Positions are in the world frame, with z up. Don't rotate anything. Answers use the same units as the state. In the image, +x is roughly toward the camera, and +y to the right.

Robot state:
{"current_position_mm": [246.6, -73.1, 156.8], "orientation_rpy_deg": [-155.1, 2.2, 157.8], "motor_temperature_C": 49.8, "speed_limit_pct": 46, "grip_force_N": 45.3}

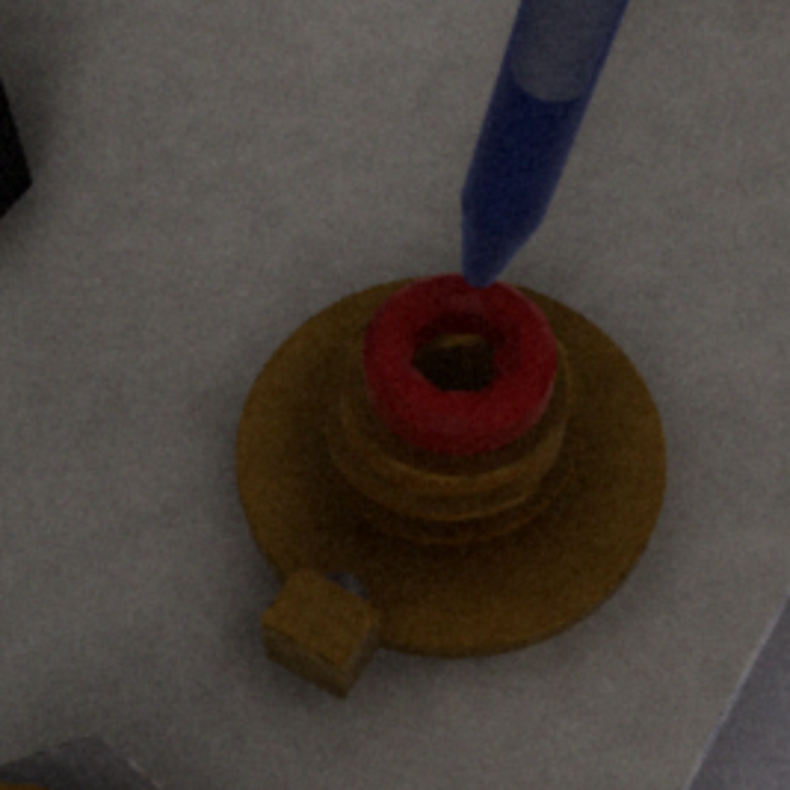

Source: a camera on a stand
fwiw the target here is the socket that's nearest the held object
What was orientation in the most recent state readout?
[-155.1, 2.2, 157.8]
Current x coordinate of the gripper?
246.6 mm
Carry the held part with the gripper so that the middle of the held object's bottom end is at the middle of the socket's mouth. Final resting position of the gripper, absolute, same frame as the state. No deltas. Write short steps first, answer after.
Now at [246.6, -73.1, 156.8]
Move by [6.9, -1.9, -1.4]
x: 246.6 + 6.9 = 253.5
y: -73.1 - 1.9 = -75.0
z: 156.8 - 1.4 = 155.4
So: [253.5, -75.0, 155.4]
